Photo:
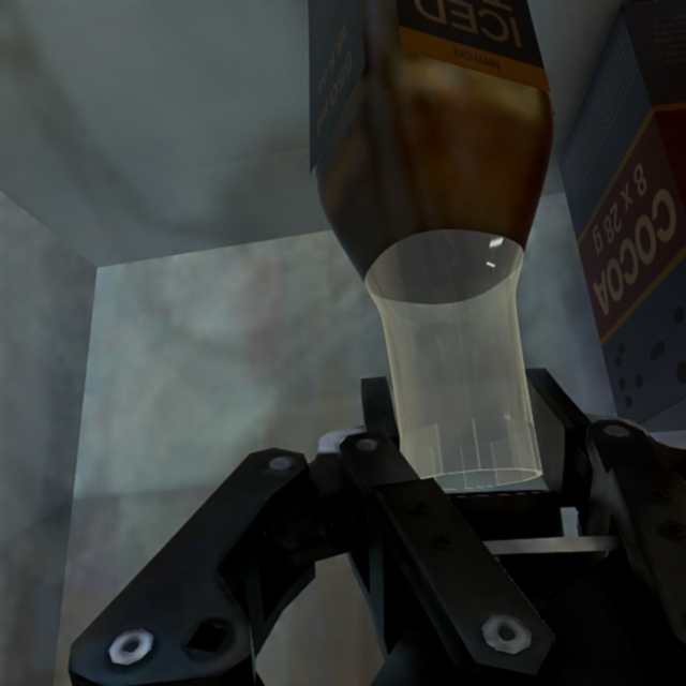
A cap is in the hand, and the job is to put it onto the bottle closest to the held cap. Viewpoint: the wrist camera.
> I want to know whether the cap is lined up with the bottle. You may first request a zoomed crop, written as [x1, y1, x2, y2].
[280, 340, 570, 630]
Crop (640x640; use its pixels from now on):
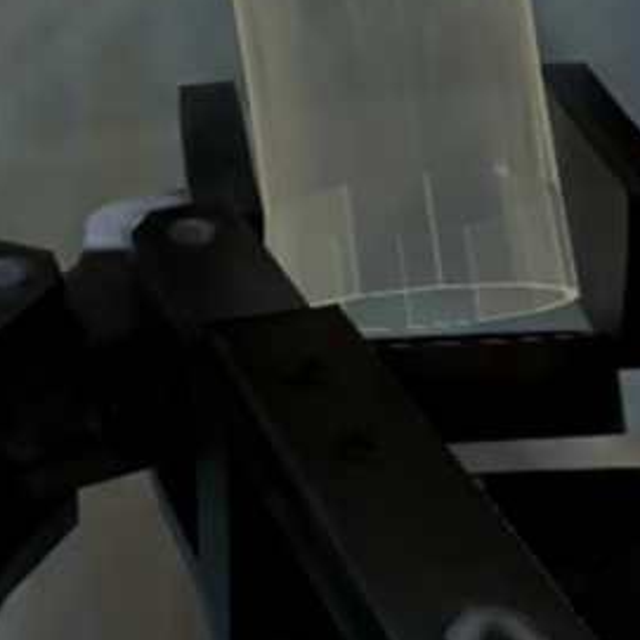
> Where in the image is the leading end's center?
(424, 338)
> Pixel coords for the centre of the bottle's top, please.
(424, 310)
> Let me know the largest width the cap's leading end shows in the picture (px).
365
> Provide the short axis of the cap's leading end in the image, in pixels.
12
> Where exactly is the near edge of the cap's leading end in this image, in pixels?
(423, 345)
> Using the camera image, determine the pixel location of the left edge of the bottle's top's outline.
(273, 323)
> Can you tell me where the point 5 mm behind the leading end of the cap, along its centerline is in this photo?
(428, 383)
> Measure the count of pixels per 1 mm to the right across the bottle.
8.7
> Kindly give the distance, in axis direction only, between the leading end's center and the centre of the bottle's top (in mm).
3
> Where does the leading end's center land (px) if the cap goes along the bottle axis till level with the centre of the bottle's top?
(419, 308)
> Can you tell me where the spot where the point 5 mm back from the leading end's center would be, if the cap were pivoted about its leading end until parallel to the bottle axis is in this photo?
(430, 383)
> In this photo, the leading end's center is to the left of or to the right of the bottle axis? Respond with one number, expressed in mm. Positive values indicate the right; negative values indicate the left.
0
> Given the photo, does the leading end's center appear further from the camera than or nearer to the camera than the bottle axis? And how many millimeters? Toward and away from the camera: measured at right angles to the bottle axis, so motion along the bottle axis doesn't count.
Unclear from this view: somewhere between 4 mm nearer and 6 mm further. A closer look or another angle would help.
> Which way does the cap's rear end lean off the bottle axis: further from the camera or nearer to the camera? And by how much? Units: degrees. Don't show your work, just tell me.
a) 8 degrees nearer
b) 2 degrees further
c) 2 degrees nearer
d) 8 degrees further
d
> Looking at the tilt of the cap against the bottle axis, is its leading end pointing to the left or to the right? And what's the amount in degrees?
2 degrees right
